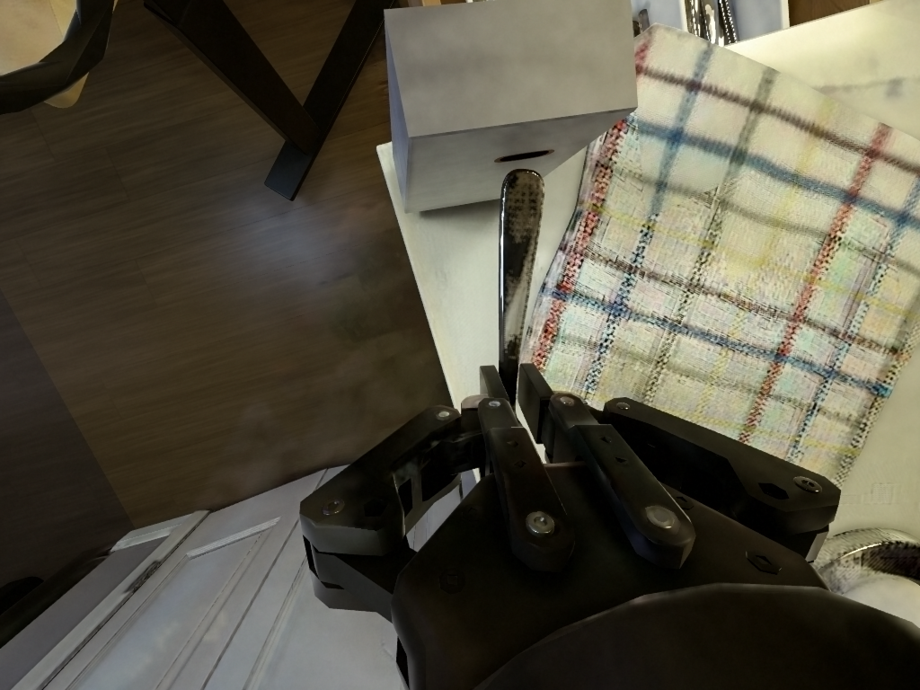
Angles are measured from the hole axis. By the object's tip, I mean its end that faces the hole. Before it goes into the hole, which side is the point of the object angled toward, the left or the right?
It's angled toward the right.
